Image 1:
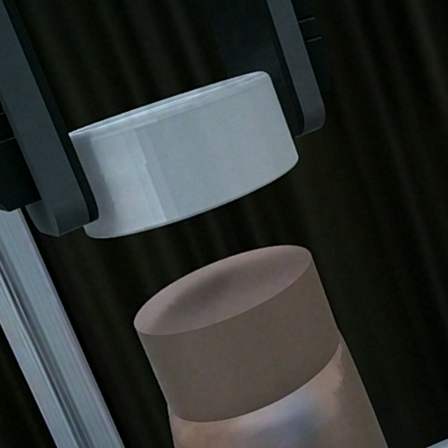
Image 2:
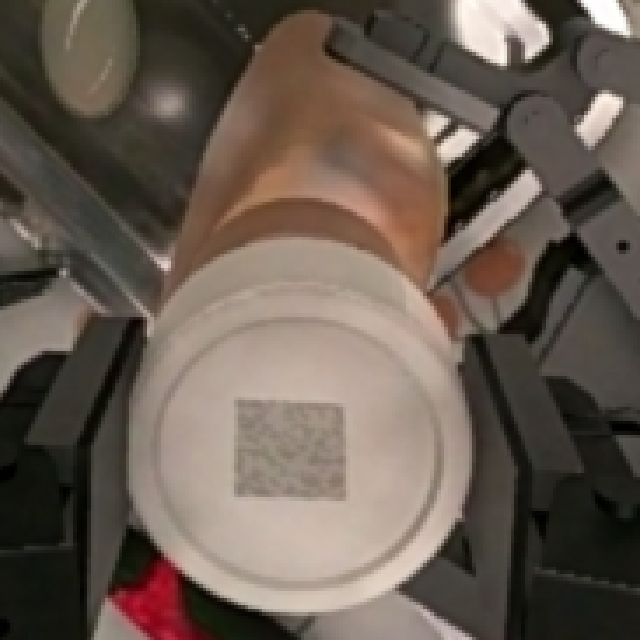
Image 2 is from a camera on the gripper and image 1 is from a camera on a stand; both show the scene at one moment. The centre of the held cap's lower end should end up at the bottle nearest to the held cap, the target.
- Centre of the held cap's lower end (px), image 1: (195, 193)
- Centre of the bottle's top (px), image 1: (224, 285)
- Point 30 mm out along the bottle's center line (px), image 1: (169, 144)
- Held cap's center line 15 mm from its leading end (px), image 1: (167, 118)
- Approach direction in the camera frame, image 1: [0.31, 0.93, 0.21]
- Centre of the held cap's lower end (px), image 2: (298, 390)
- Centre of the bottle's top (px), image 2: (298, 353)
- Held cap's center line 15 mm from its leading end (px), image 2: (297, 444)
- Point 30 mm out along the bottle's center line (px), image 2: (299, 449)
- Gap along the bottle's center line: 20 mm
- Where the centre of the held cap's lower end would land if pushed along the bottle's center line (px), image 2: (298, 332)
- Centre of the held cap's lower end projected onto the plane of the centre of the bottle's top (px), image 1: (231, 287)

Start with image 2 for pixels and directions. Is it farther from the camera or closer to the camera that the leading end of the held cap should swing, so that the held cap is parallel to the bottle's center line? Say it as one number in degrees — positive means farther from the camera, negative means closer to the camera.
0.1

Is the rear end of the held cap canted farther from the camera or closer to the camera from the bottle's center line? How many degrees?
Farther, 0.1 deg

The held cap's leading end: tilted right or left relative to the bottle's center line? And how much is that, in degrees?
Right, 0.7 deg

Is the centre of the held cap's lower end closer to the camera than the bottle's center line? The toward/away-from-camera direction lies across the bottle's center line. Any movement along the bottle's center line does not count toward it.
Yes
